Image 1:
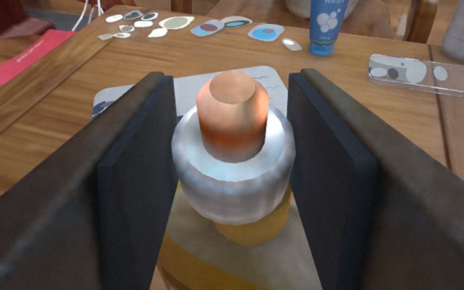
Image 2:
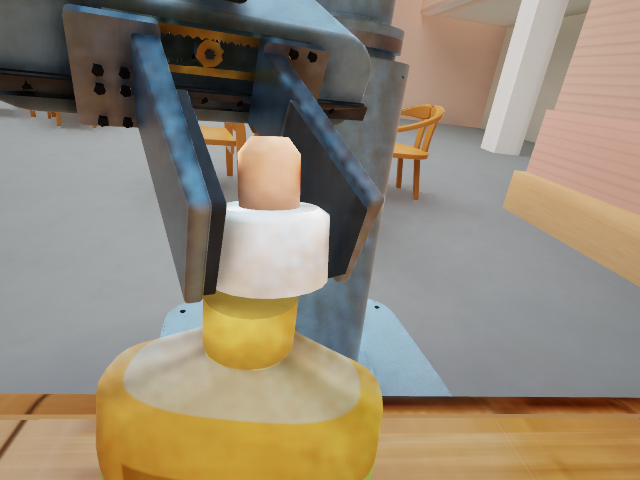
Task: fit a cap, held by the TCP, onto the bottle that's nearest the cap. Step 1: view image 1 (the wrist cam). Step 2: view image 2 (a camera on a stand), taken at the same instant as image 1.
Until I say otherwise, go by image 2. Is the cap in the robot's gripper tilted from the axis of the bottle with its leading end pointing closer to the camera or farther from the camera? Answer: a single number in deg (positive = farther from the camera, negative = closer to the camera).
-10

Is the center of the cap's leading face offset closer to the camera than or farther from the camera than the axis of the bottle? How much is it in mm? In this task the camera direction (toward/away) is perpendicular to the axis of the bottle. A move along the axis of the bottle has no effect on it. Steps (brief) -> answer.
Image 2: leading end at (269, 277), bottle at (251, 291)
Image 1: leading end at (234, 174), bottle at (250, 181)
Let g be the gap along the axis, d the offset away from image 2's camera, and s the offset to the right in image 2
s ≈ 4.3 mm
In image 2 it looks 4.0 mm out along the axis: 0.86 g + 0.51 d - 0.01 s = 4.0
In image 1 it looks 2.2 mm out along the axis: 0.63 g - 0.75 d + 0.22 s = 2.2
Solving: g = 3.8 mm, d = 1.5 mm
So: farther, 1.5 mm
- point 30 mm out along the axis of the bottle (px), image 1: (251, 101)
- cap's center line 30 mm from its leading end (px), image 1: (232, 106)
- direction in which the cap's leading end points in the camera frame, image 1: [0.02, 0.56, 0.83]
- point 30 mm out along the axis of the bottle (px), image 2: (258, 181)
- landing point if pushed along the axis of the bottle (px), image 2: (268, 289)
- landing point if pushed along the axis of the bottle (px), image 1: (234, 182)
